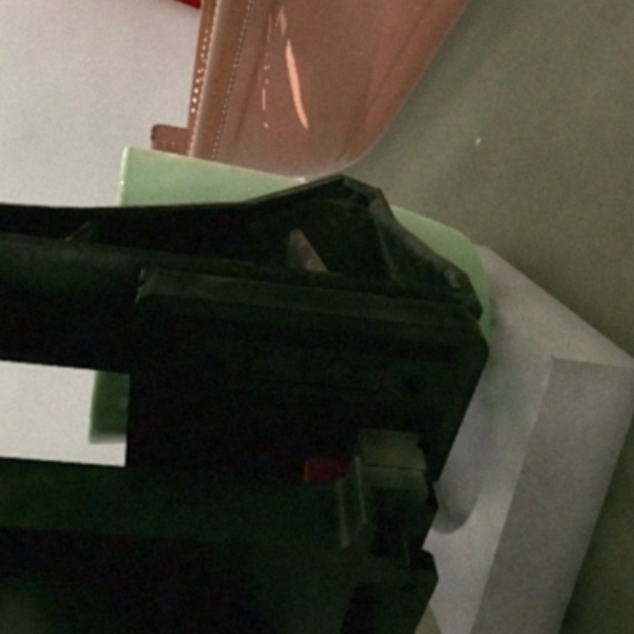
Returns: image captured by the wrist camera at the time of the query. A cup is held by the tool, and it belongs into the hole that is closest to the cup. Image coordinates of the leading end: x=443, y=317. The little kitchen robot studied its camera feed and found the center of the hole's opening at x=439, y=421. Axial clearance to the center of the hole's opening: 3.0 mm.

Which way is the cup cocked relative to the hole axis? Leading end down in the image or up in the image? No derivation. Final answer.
up

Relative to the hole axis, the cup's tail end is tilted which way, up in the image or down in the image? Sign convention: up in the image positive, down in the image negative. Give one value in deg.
-3

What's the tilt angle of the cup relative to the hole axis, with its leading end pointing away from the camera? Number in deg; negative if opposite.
+4

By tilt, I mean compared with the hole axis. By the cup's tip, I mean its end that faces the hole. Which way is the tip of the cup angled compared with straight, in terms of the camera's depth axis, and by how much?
Away from the camera, 4°

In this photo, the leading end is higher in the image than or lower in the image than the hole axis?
higher

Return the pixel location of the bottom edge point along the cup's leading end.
x=442, y=411

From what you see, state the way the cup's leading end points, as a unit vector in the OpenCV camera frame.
[0.96, 0.13, 0.25]

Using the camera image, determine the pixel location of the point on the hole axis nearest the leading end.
x=430, y=420

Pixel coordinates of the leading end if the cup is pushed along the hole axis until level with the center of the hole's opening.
x=452, y=319
